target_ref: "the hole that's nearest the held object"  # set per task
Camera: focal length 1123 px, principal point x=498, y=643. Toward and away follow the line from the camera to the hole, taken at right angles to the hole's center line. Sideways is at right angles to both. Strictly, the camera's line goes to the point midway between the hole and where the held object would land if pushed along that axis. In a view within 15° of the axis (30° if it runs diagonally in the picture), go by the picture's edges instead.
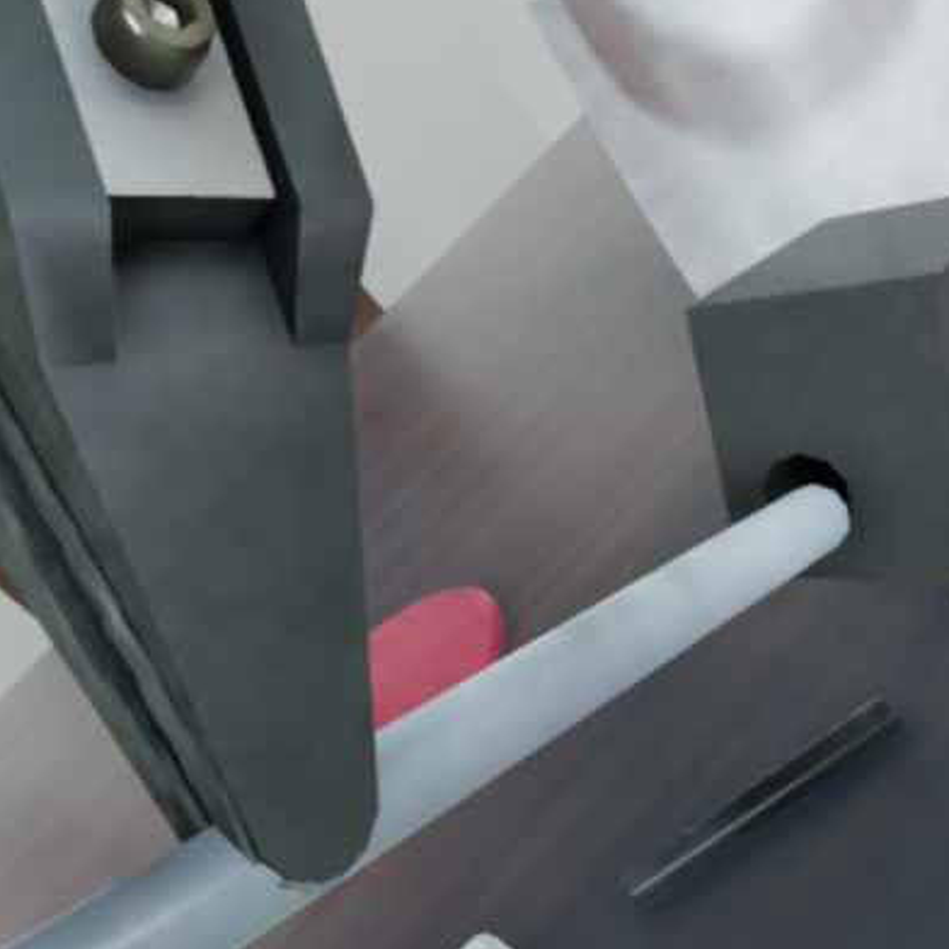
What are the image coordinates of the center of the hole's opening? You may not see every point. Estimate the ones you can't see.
x=805, y=497
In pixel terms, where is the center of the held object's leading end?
x=820, y=515
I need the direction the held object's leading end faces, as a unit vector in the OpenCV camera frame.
[0.67, -0.38, 0.64]
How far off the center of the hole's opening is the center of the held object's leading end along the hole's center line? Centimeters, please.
0.20 cm
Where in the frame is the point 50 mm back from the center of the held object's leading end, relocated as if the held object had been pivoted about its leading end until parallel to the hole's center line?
x=503, y=840
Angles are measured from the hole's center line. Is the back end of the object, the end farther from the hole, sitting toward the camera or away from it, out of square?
Toward the camera
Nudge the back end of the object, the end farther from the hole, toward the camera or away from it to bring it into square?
Away from it
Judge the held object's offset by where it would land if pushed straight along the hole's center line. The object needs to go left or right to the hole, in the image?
Left
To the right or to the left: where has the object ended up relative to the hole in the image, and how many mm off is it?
To the right, 2.2 mm
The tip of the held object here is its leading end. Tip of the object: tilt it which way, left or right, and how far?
7.8° to the left
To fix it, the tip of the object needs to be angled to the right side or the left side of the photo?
It needs to be angled to the left side.
